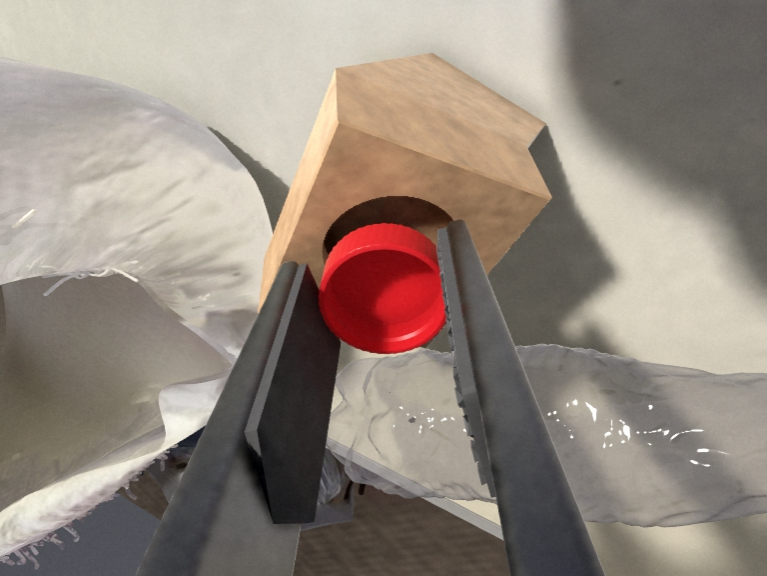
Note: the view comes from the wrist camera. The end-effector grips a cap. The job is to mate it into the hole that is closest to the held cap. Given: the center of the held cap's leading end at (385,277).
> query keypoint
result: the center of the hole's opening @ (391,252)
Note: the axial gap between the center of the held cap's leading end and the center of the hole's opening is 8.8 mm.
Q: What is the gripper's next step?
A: Tilt the cap's tail end 4° to the right and 16° away from the viewer, pivoting on its leading end. Shift the cap 2.3 mm to the right. Then guide it straight in.
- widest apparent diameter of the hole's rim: 139 px
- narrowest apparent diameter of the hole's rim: 101 px
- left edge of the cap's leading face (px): (325,282)
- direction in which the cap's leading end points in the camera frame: [0.02, -0.54, 0.84]
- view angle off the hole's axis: 44°
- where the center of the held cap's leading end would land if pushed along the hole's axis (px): (383,252)
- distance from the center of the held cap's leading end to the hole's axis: 2.3 mm
